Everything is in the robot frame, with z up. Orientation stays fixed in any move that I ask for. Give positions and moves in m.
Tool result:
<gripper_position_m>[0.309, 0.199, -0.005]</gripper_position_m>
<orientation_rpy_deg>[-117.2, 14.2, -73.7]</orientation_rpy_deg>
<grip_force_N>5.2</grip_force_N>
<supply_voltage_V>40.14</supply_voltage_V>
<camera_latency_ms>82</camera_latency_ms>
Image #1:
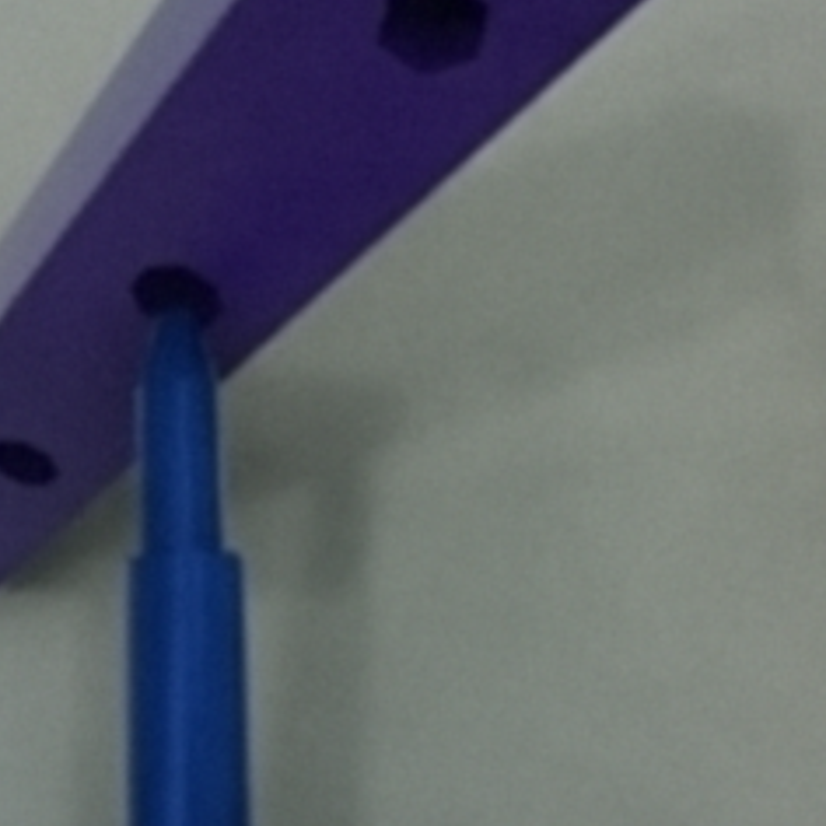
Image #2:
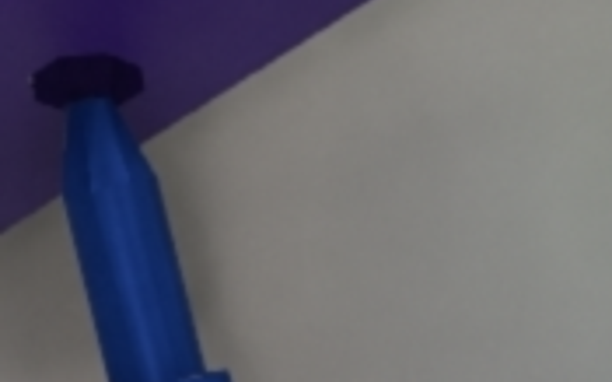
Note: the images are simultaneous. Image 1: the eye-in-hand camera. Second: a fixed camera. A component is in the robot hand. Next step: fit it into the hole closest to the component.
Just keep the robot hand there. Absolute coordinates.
[0.309, 0.199, -0.005]
